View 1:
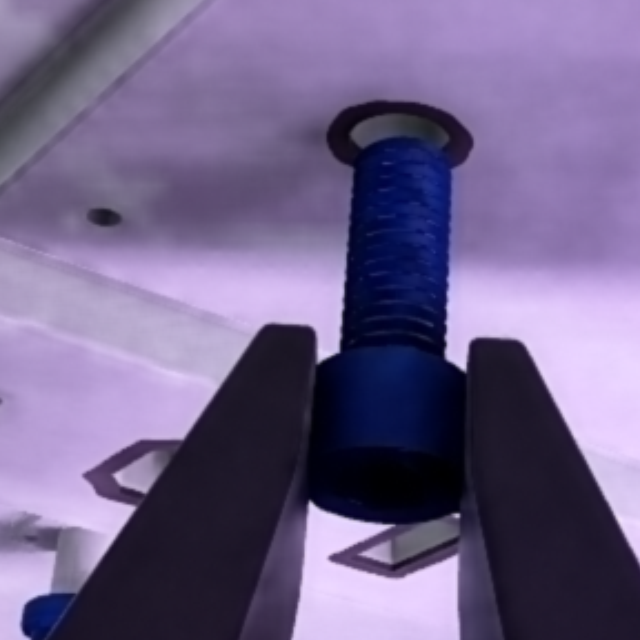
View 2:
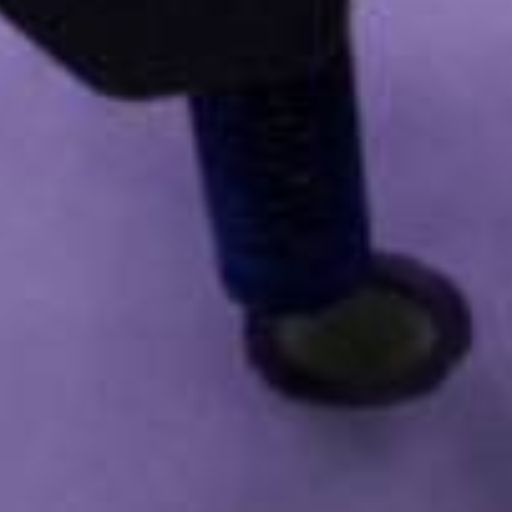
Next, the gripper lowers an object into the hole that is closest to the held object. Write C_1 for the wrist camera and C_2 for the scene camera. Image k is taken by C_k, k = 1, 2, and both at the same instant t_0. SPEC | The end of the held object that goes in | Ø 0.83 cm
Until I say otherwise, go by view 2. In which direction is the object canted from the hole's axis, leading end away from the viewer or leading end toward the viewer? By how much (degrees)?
Away, 1°

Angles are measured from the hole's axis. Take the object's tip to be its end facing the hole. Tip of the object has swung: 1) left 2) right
2

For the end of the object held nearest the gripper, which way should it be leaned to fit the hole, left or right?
right

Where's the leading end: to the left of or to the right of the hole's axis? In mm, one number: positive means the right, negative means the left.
-3.2
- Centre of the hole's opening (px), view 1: (399, 141)
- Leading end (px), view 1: (403, 165)
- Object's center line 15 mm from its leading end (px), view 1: (394, 325)
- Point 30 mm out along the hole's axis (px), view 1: (384, 482)
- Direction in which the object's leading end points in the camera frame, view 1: [0.06, -0.71, 0.70]
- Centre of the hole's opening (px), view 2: (357, 325)
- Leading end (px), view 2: (296, 266)
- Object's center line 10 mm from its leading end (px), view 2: (275, 118)
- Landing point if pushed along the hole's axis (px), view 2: (299, 324)
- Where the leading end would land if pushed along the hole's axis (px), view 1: (405, 121)
